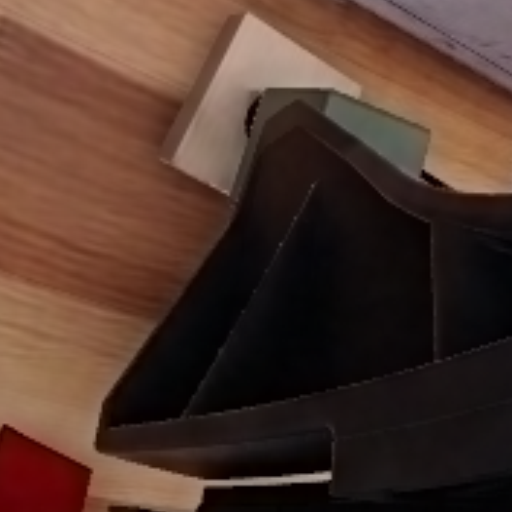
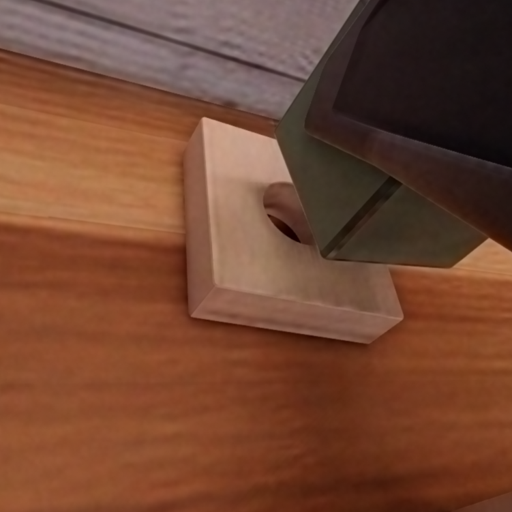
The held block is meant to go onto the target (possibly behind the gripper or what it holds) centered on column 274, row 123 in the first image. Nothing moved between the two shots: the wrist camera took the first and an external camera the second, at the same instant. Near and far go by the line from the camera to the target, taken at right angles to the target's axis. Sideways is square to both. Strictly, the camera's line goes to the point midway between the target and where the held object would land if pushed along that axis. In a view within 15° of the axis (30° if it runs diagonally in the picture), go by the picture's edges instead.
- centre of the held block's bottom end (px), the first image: [295, 162]
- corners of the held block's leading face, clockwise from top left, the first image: [262, 85], [358, 124], [325, 233], [224, 203]
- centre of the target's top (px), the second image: [299, 211]
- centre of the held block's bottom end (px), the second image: [358, 200]
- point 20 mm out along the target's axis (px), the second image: [354, 146]
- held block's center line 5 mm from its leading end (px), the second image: [375, 182]
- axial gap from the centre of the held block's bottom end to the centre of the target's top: 15 mm
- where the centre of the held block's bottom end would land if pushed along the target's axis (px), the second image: [314, 246]
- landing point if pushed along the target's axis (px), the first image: [266, 155]

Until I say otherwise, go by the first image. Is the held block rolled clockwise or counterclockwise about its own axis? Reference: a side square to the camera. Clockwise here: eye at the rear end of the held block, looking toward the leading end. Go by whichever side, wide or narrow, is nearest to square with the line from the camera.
clockwise

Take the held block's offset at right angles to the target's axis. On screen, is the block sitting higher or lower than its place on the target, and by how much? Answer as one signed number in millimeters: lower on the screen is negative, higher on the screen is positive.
-9 mm

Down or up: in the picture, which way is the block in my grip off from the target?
down

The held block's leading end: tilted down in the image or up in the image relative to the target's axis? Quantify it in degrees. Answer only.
down, 1°

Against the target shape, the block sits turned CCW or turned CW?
CCW

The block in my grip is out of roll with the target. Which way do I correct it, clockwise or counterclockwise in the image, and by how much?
Clockwise, by 8°.

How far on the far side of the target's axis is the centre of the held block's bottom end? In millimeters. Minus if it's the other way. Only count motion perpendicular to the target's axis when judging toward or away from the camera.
-1

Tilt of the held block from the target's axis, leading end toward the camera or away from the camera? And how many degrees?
0°

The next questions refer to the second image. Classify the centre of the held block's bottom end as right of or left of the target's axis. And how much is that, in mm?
right, 7 mm

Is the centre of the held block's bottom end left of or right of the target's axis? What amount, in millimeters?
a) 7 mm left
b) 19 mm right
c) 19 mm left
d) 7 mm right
d
